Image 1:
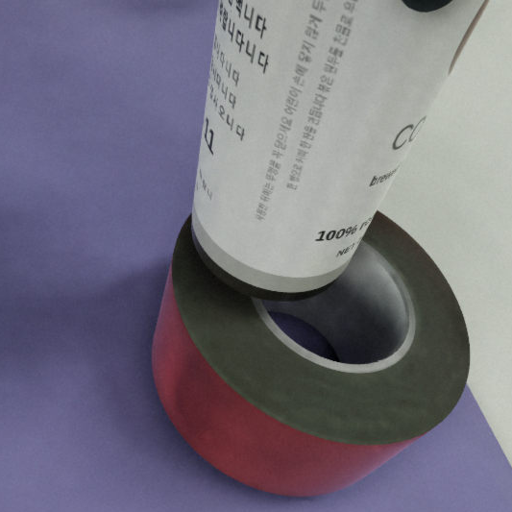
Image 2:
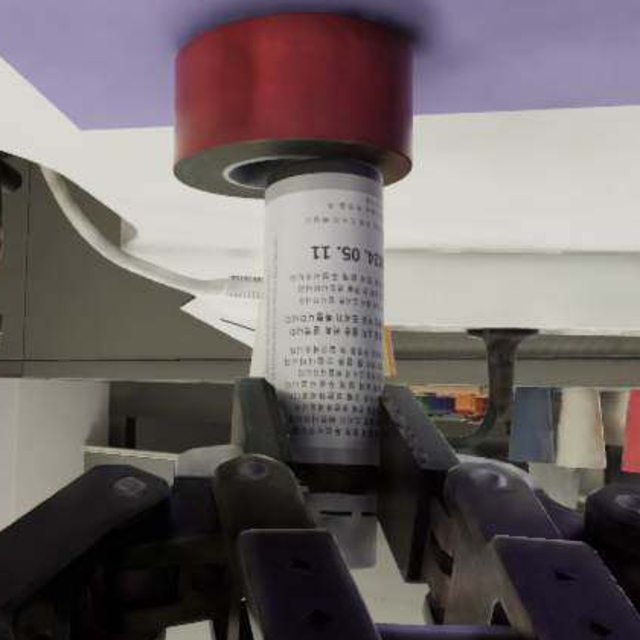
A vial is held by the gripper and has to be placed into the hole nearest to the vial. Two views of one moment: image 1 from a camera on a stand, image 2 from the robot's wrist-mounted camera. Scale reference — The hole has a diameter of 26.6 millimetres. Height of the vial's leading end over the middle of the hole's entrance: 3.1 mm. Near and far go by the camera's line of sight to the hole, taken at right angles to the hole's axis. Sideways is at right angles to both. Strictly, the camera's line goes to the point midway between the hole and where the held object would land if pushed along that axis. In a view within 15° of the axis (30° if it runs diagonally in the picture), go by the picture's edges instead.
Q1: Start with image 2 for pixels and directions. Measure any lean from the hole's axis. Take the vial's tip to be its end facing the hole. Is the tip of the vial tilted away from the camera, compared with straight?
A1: Yes
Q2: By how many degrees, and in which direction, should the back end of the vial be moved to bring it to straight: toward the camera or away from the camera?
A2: 6.2°, away from the camera
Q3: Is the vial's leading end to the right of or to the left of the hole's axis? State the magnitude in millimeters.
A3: right, 7.0 mm
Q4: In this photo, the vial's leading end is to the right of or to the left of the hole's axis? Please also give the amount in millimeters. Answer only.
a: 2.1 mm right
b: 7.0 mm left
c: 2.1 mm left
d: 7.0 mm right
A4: d
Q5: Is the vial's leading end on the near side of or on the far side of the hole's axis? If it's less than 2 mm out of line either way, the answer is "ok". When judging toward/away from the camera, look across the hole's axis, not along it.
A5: near side
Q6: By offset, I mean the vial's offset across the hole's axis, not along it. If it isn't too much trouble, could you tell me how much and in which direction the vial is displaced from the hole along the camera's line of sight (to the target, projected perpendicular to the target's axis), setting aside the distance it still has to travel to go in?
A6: 10.8 mm toward the camera
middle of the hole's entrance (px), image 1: (336, 291)
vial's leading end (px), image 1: (270, 243)
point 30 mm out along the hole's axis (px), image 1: (444, 138)
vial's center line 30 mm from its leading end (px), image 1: (332, 50)
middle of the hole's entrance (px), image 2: (290, 174)
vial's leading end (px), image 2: (323, 175)
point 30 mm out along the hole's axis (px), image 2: (287, 310)
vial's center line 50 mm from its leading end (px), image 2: (321, 418)
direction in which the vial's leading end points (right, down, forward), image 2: [0.04, -0.99, 0.14]
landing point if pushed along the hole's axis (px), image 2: (323, 161)
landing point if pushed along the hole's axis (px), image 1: (263, 256)
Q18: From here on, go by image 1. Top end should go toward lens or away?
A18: away
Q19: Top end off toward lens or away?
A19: toward
